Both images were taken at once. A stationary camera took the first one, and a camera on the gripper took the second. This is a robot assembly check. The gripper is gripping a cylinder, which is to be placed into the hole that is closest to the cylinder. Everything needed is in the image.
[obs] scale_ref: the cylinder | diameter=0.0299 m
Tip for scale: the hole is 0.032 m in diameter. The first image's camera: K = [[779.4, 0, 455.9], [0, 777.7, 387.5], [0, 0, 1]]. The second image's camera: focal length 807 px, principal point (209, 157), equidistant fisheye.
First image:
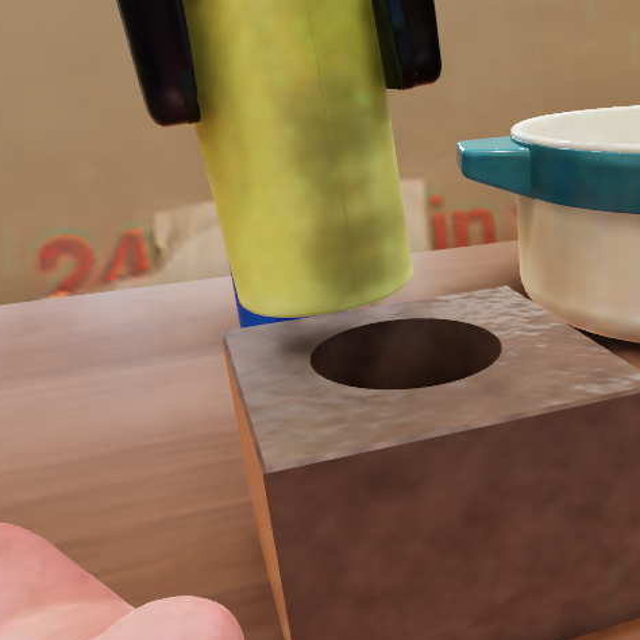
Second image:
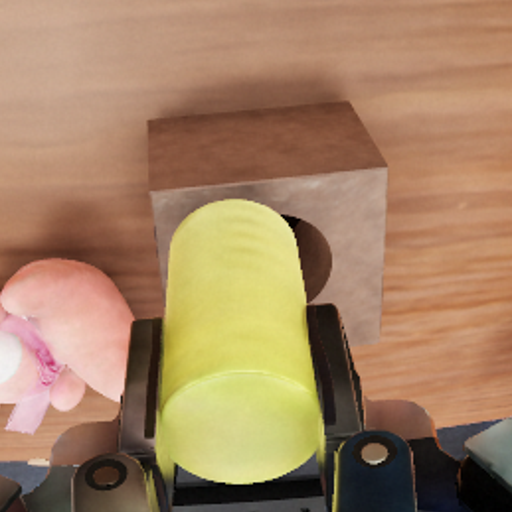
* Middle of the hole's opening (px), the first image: (406, 350)
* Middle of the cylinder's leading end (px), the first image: (327, 286)
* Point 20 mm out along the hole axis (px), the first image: (397, 231)
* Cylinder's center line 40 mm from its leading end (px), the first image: (277, 33)
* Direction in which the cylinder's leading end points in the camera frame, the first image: [0.12, 0.89, 0.44]
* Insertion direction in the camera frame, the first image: [0.05, 0.91, 0.41]
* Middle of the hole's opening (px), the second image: (270, 268)
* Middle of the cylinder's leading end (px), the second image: (233, 252)
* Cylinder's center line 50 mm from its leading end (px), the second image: (240, 402)
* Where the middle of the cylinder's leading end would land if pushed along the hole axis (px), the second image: (229, 232)
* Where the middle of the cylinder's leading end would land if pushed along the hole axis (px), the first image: (333, 336)
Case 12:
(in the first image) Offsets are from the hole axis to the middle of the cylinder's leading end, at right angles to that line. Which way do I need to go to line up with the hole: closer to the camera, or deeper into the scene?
Closer to the camera.
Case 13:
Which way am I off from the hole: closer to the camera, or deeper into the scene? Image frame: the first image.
Deeper into the scene.
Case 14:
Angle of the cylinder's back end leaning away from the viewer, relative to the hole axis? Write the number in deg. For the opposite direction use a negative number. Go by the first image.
-1.2
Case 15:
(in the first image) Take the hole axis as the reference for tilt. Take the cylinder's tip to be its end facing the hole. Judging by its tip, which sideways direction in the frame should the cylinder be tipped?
Left
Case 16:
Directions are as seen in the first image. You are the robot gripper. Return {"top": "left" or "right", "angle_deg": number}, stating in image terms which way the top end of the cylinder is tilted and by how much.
{"top": "left", "angle_deg": 4.2}
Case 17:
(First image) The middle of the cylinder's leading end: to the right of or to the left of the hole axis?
Left
